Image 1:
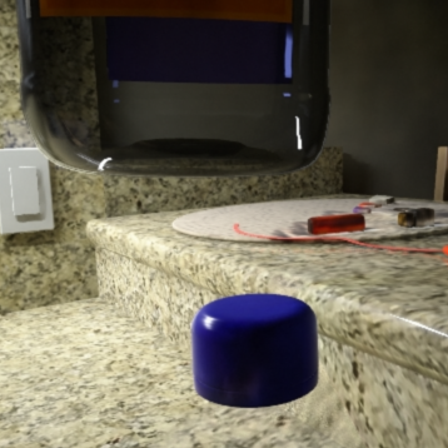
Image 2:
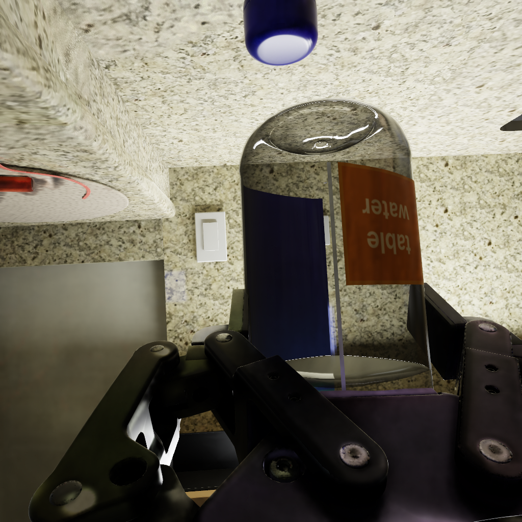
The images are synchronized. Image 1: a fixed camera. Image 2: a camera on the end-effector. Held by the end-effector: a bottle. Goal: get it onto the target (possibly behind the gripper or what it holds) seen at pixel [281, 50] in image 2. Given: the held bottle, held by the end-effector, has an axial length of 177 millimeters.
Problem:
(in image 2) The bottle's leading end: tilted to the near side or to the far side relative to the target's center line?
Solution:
Far side

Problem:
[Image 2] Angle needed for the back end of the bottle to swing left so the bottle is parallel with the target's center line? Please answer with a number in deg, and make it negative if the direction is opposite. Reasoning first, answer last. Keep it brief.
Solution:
Leading end at (320,130)
50 mm back along its center line: (327,247)
If it were straight, that would be at (327,248)
The difference has a component of 0.4 px left
At about 2.47 px/mm, that's 0.4 / 2.47 = 0.2 mm
Its back end leans asin(0.2 / 50) = 0° that way
=> 0

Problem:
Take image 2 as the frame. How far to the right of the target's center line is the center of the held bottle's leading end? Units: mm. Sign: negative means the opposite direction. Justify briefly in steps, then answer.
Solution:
Leading end at (320,130), target at (281,50)
Gap along the axis ≈ 33.9 mm
Pushed straight on, it lands at (315,51)
Its miss has a component of 33.7 px right
Scale that way ≈ 2.39 px/mm
Offset = 33.7 / 2.39 = 14.1 mm
=> 14.1

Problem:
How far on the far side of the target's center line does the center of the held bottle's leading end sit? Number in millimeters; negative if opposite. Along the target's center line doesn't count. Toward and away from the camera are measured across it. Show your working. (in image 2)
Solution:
Image 2: leading end at (320,130), target at (281,50)
Image 1: leading end at (189,167), target at (253,304)
Let g be the gap along the axis, d the offset away from image 2's camera, and s the offset to the right in image 2
s ≈ 14.1 mm
In image 2 it looks 30.7 mm out along the axis: 0.86 g + 0.51 d - 0.02 s = 30.7
In image 1 it looks -13.1 mm across the axis (right is positive): -0.66 d - 0.75 s = -13.1
Solving: g = 33.8 mm, d = 3.8 mm
=> 3.8
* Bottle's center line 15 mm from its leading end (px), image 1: (188,98)
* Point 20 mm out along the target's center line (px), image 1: (250,223)
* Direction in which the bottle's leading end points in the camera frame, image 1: [-0.02, 0.98, 0.18]
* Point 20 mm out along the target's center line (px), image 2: (284,97)
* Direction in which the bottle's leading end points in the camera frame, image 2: [-0.04, -0.99, 0.11]
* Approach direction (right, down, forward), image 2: [-0.05, -1.00, 0.05]
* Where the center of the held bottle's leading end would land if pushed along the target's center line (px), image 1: (197,314)

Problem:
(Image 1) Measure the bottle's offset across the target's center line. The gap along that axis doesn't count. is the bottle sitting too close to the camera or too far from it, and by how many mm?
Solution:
too close to the camera, 5.7 mm
